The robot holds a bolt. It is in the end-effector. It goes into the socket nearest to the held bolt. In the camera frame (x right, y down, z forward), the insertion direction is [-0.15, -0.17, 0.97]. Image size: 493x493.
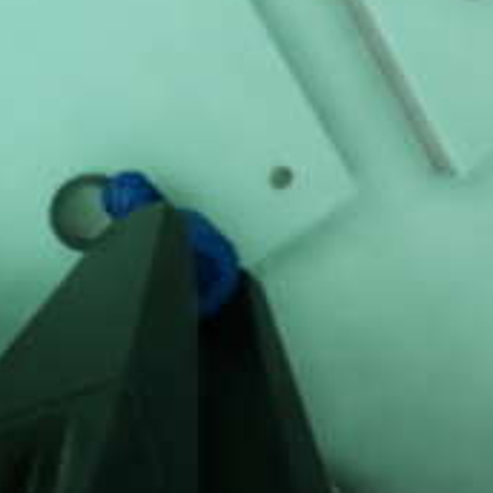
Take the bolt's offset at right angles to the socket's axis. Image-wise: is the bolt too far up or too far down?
Too far up

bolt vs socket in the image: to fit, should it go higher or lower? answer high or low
low

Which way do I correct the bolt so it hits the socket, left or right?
left

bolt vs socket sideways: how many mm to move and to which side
4.9 mm, left

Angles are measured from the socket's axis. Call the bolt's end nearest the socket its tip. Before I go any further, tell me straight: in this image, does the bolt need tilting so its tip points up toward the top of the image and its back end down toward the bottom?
No

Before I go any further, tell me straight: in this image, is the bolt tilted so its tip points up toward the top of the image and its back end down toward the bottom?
Yes

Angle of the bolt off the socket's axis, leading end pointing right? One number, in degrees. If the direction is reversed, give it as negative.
-6.3

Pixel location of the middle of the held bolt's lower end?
(125, 193)

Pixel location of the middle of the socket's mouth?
(89, 213)

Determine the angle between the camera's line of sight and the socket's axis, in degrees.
16.9

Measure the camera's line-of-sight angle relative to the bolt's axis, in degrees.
28.5

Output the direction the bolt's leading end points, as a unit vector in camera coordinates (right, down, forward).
[-0.26, -0.32, 0.91]

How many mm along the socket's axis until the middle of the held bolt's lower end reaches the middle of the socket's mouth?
4.3 mm

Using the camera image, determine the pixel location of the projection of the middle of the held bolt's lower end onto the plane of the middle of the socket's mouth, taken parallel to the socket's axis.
(120, 187)
